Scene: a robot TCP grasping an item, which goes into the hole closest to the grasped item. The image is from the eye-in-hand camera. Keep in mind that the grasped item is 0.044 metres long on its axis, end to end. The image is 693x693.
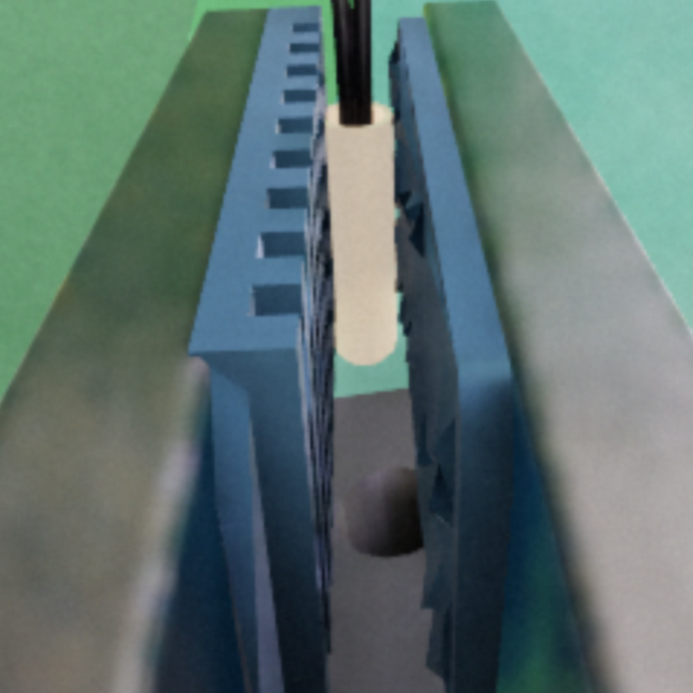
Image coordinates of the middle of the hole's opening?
[393, 509]

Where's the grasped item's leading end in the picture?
[365, 352]

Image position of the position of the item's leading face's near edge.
[368, 372]

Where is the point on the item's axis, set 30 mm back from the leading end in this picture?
[352, 28]

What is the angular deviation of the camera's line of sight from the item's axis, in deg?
52°

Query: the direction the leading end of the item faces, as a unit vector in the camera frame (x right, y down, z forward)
[0.03, 0.90, 0.44]

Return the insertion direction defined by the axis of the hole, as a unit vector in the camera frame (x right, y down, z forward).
[0.14, 0.92, 0.37]

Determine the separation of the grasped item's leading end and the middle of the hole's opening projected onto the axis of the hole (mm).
19.2 mm

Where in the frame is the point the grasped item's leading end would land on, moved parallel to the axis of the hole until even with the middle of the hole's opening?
[394, 517]

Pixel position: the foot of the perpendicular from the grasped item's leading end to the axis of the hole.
[365, 345]

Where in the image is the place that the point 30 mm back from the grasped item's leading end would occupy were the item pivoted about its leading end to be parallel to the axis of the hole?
[308, 24]

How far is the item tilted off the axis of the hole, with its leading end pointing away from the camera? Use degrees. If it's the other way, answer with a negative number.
5

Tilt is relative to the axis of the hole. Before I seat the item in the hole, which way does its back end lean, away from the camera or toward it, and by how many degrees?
Toward the camera, by 5 degrees.

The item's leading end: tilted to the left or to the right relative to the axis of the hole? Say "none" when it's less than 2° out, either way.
Left

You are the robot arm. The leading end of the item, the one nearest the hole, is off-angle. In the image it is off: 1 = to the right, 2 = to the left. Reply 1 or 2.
2

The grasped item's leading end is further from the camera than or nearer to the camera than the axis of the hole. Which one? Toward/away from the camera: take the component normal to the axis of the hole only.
Nearer

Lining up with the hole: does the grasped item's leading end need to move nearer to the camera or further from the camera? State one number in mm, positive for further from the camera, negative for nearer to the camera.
1.0

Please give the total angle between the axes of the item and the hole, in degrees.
8°
